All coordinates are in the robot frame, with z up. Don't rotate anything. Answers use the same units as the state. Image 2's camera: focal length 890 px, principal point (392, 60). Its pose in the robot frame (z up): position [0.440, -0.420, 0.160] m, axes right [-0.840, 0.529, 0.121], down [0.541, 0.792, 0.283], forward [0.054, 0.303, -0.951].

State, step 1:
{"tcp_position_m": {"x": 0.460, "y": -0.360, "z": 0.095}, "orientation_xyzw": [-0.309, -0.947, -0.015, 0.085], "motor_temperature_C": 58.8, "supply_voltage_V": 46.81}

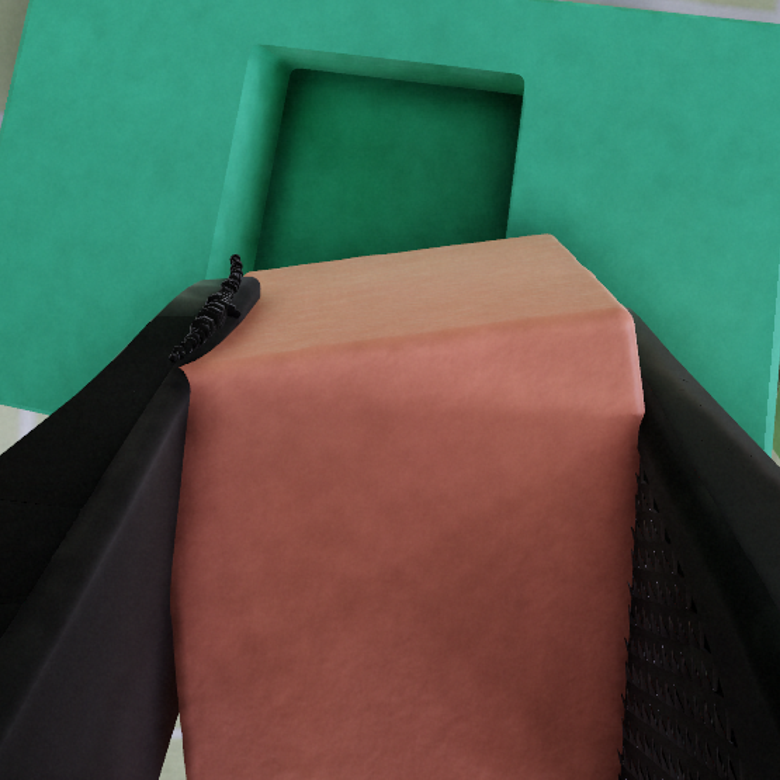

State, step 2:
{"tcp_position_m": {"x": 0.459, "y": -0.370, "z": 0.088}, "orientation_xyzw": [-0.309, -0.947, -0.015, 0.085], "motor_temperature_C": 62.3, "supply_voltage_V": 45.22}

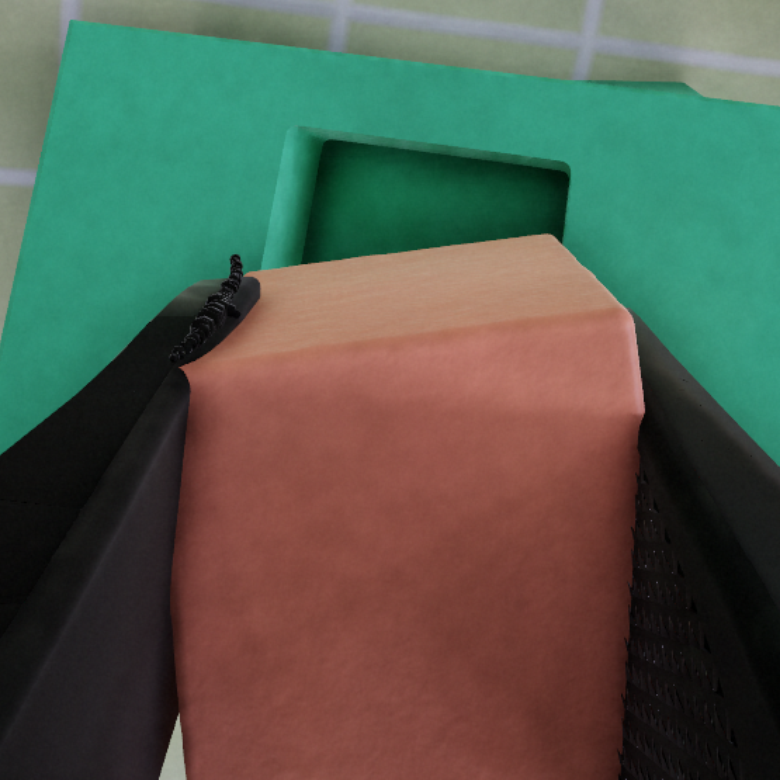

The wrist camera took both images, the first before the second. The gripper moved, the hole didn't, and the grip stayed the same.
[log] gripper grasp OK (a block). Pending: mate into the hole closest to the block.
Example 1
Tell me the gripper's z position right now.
0.088 m
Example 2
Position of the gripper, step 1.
{"x": 0.460, "y": -0.360, "z": 0.095}
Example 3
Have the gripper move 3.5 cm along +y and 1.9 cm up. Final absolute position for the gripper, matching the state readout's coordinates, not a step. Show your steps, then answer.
Now at {"x": 0.459, "y": -0.370, "z": 0.088}
Move by {"x": 0.000, "y": 0.035, "z": 0.019}
x: 0.459 + 0.000 = 0.459
y: -0.370 + 0.035 = -0.335
z: 0.088 + 0.019 = 0.107
So: {"x": 0.459, "y": -0.335, "z": 0.107}
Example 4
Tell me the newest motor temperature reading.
62.3 C
